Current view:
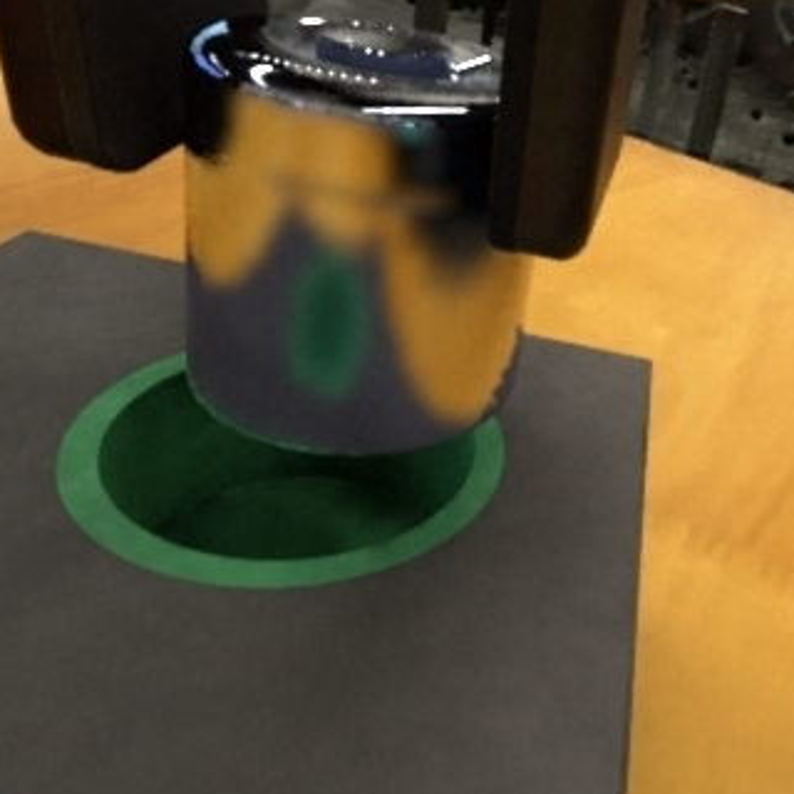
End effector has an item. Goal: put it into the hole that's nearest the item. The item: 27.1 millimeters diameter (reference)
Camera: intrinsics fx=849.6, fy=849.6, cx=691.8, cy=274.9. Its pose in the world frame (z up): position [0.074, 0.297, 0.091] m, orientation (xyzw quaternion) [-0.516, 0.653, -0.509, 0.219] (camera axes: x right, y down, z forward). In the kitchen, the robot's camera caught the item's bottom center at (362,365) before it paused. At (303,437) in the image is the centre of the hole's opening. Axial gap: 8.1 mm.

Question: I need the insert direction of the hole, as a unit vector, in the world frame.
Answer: [0.00, 0.00, -1.00]
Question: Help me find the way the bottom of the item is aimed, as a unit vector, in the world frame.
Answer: [-0.01, -0.02, -1.00]
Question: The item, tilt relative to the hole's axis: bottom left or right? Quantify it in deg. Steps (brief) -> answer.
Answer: Bottom at (362,365)
20 mm back along its center line: (379,152)
If it were straight, that would be at (384,154)
The difference has a component of 4.9 px left
At about 13.28 px/mm, that's 4.9 / 13.28 = 0.4 mm
Its top leans asin(0.4 / 20) = 1° that way, so its bottom points right
Final answer: Right, 1°
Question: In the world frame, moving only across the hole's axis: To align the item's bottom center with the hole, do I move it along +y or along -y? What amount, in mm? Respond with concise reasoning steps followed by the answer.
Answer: Move right ≈ -4.3 mm, along [-0.07, -1.00, 0.00]
Move farther from the camera ≈ 0.2 mm, along [1.00, -0.07, 0.00]
y: -4.3 × -1.0 + 0.2 × -0.07 = 4.3 mm
Final answer: +y, 4.3 mm
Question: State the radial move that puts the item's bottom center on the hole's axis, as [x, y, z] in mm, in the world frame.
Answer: [0.5, 4.3, 0.0]
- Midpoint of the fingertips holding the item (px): (360,166)
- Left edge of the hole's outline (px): (103,435)
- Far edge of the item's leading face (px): (365,296)
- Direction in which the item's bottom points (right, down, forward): [-0.22, 0.90, 0.38]
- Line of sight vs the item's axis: 58°
